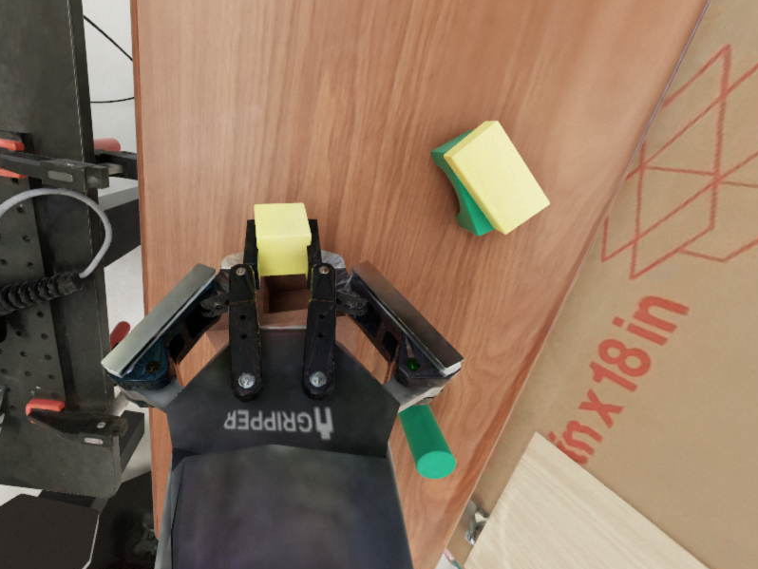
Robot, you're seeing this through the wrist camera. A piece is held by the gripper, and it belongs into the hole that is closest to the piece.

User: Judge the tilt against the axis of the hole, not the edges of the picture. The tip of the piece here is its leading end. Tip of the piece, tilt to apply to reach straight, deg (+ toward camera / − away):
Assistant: 4°
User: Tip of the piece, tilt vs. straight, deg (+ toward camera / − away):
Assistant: -4°
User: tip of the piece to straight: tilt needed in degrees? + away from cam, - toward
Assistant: -4°
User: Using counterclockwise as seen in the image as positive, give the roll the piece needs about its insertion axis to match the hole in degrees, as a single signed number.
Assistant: -5
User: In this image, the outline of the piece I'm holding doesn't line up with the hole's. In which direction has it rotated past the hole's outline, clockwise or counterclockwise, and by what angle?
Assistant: Counterclockwise, 5°.
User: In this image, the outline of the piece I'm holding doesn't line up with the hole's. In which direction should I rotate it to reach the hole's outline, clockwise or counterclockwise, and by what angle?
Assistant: Clockwise, 5°.
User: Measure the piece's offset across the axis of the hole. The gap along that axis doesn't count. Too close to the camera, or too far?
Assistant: Too far.
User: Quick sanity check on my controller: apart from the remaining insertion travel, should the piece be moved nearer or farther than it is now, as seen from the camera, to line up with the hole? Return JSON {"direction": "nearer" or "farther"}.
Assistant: {"direction": "nearer"}
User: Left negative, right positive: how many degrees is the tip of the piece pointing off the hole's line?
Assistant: -11°
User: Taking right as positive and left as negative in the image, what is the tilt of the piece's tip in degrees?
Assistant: -11°
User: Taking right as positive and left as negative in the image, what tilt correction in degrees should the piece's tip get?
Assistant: 11°
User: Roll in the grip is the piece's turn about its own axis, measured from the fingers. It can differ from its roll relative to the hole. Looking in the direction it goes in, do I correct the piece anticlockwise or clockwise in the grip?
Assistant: clockwise
